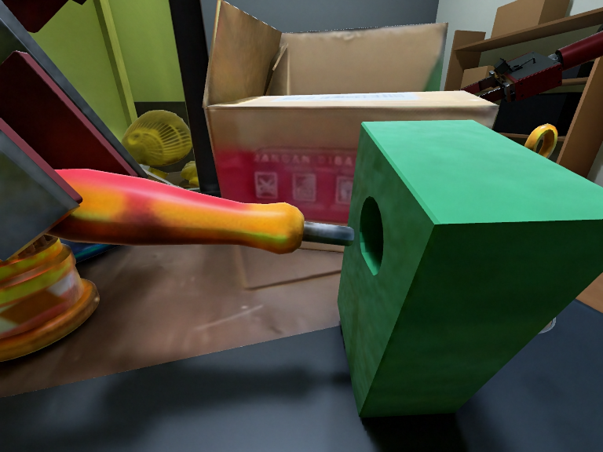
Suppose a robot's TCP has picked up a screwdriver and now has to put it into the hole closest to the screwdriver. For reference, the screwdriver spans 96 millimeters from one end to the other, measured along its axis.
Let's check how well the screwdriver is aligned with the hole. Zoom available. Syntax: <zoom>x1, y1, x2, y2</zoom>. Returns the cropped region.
<zoom>160, 70, 490, 400</zoom>
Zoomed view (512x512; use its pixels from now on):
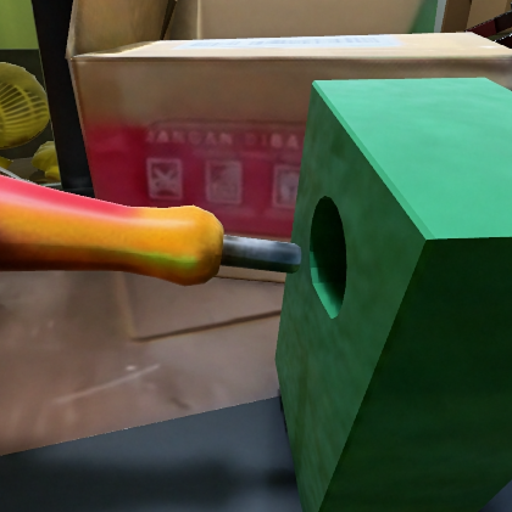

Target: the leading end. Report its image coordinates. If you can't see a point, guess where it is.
(297, 258)

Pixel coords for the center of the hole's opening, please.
(325, 257)

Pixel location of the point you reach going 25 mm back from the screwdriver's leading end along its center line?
(176, 244)

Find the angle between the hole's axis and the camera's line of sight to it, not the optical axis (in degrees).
74

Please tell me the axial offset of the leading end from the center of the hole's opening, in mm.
3.1

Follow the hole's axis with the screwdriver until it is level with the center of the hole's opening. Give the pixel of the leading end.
(312, 258)

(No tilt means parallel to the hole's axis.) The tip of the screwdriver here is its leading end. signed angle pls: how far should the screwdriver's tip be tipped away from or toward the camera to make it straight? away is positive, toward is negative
-5°

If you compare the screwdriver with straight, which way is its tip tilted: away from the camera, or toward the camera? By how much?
Away from the camera, 5 degrees

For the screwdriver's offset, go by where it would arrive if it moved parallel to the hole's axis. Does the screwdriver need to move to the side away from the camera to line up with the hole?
No

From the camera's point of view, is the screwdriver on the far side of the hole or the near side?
The far side

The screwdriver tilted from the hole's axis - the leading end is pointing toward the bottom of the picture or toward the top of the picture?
down

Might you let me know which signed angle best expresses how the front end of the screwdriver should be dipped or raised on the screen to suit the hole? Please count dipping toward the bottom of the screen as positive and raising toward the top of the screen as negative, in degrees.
-8°
